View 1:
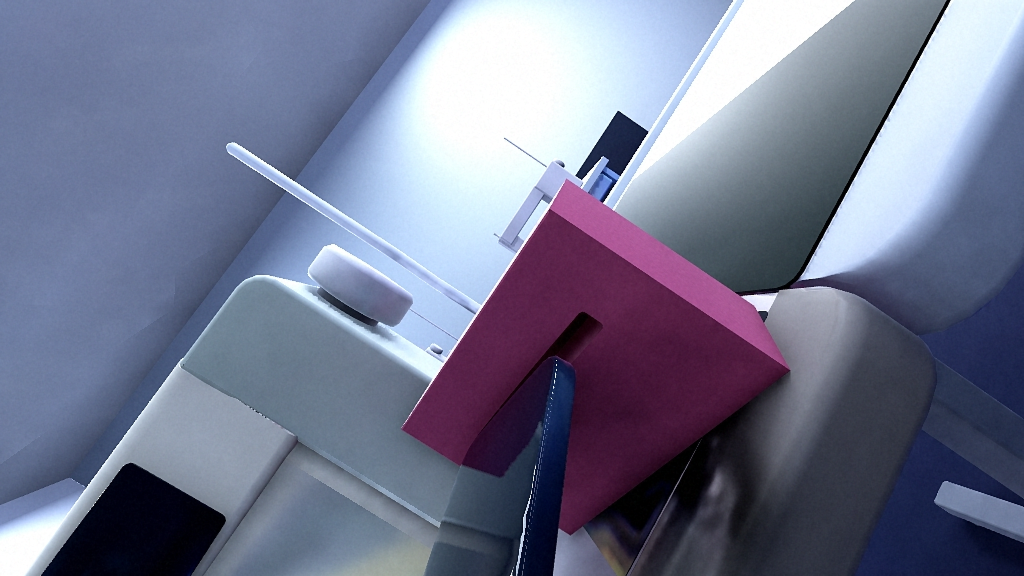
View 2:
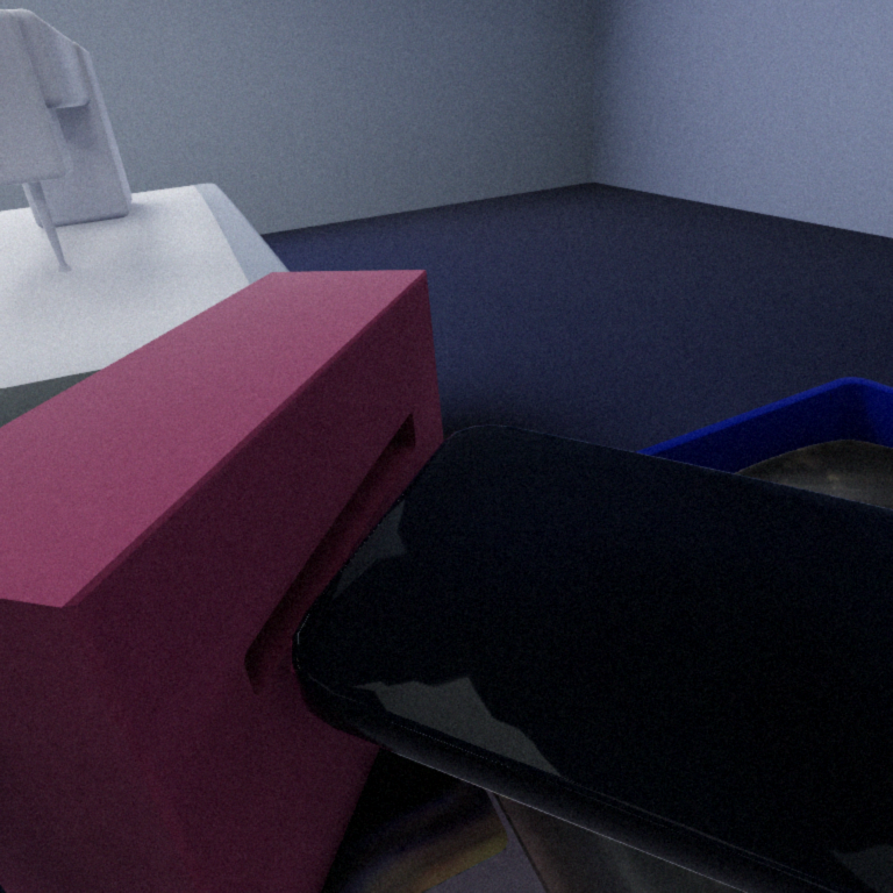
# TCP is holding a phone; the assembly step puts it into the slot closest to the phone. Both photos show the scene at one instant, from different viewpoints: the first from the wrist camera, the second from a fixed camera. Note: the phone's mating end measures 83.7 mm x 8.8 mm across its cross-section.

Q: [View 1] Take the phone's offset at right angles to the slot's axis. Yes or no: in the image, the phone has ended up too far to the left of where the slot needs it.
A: Yes
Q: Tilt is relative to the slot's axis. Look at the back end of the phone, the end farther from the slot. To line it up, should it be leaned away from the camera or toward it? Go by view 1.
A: Toward it
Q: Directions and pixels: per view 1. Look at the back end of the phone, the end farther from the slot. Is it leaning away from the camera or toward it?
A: Away
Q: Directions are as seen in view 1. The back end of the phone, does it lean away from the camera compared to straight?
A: Yes
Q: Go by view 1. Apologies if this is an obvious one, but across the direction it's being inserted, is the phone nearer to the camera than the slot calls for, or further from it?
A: further
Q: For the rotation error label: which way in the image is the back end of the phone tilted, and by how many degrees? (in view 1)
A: Right, 3.8°
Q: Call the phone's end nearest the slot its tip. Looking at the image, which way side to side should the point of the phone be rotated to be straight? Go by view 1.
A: Right
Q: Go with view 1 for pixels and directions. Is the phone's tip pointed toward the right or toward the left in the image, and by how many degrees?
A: Toward the left, 3.8°
